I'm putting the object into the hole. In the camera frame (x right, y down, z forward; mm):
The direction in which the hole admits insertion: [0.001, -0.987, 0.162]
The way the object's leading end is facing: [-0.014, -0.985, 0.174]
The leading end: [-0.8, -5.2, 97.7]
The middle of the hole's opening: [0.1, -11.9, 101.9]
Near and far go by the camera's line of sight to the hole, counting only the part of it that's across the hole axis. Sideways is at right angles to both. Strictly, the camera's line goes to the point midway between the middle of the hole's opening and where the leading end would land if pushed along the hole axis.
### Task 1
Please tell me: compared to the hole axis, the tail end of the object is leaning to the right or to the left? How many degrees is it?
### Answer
1 degree right
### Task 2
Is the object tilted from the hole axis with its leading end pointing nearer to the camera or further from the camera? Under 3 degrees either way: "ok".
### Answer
ok
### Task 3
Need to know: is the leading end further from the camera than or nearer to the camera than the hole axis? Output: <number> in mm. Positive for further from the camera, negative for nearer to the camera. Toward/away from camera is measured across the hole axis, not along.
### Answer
-3.1
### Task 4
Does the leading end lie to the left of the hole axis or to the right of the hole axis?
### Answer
left
